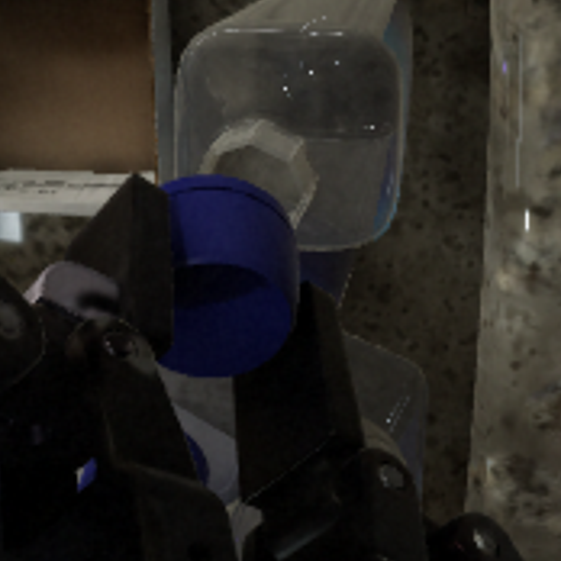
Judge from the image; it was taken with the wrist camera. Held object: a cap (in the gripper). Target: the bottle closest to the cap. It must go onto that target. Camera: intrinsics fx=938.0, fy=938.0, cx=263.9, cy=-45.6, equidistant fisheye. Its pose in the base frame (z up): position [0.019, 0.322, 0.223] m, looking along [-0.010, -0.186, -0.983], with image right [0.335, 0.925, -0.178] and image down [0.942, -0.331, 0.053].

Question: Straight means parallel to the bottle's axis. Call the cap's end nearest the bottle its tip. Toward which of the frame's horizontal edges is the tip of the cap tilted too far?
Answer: Toward the top edge

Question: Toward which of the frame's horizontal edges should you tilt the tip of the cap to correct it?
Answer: Toward the bottom edge

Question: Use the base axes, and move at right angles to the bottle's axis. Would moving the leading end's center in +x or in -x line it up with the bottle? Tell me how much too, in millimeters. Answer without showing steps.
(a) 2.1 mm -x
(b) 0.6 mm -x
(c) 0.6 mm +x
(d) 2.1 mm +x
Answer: d

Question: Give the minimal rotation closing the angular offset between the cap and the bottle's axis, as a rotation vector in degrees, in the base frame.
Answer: [9, -20, 0]

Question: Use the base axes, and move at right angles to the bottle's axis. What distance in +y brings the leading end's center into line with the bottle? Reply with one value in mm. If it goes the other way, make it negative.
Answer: -0.5

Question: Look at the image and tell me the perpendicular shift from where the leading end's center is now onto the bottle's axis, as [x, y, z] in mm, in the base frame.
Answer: [2.1, -0.5, 0.0]

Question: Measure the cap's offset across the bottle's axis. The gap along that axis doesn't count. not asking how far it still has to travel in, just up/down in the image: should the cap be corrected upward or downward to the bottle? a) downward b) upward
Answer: a

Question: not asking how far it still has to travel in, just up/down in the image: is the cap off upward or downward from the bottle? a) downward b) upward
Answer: b

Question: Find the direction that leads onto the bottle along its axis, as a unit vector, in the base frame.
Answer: [0.00, 0.00, -1.00]

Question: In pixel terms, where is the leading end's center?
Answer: [207, 245]

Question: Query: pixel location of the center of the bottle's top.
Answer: [248, 196]

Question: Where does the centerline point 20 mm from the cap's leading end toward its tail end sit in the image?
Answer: [212, 317]

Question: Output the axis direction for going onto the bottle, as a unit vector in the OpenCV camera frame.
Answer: [0.18, -0.05, 0.98]

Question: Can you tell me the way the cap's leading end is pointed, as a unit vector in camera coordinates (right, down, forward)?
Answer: [-0.09, -0.32, 0.94]

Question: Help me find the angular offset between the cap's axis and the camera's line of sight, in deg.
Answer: 36.5 degrees

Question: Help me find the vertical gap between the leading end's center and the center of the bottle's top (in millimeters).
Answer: 36.5 mm

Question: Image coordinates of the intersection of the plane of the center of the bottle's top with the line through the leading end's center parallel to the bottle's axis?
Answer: [247, 186]

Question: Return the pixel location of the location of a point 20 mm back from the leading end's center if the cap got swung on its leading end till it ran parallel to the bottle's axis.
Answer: [177, 288]

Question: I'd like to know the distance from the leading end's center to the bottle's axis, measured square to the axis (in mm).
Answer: 2.1 mm
